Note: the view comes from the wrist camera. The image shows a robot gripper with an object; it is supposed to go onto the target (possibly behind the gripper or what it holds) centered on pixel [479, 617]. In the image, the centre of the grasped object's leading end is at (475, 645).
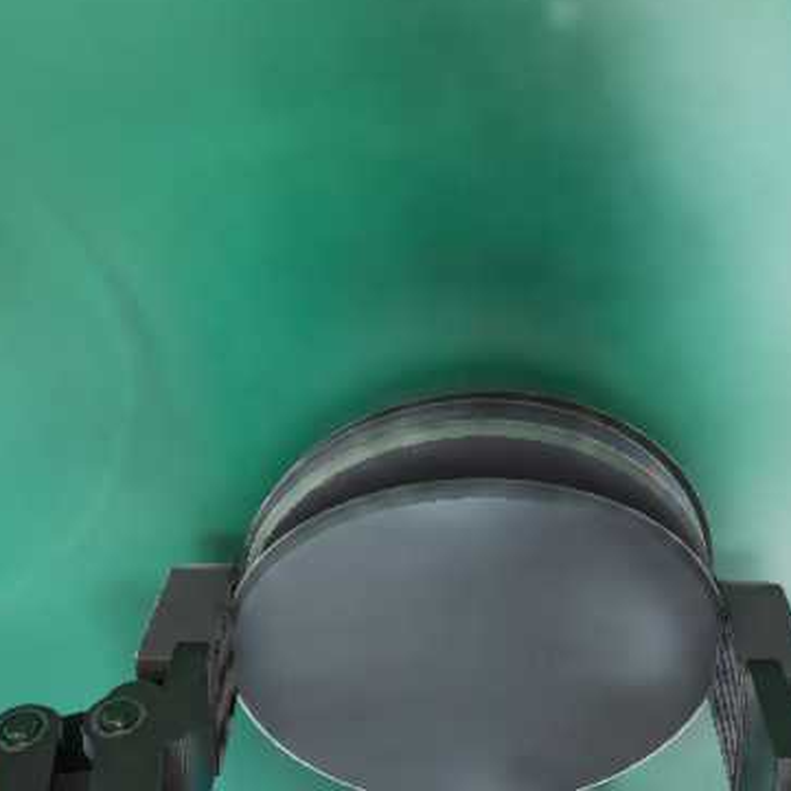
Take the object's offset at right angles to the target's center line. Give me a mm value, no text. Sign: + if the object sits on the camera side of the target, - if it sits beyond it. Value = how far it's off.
2.8

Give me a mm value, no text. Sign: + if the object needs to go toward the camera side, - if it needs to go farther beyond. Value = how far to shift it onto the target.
-2.8

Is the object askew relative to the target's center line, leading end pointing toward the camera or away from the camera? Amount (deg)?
toward, 6°

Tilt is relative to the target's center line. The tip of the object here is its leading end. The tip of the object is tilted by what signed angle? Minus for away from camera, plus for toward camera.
+6°

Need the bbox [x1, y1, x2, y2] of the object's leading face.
[227, 472, 722, 784]

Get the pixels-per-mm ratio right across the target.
7.5

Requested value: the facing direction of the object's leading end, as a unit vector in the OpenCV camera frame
[-0.02, -0.51, 0.86]

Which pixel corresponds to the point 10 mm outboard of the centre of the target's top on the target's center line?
(481, 681)

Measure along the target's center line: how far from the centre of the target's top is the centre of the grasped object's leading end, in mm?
7.0 mm

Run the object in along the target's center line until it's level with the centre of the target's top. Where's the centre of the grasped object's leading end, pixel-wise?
(474, 602)
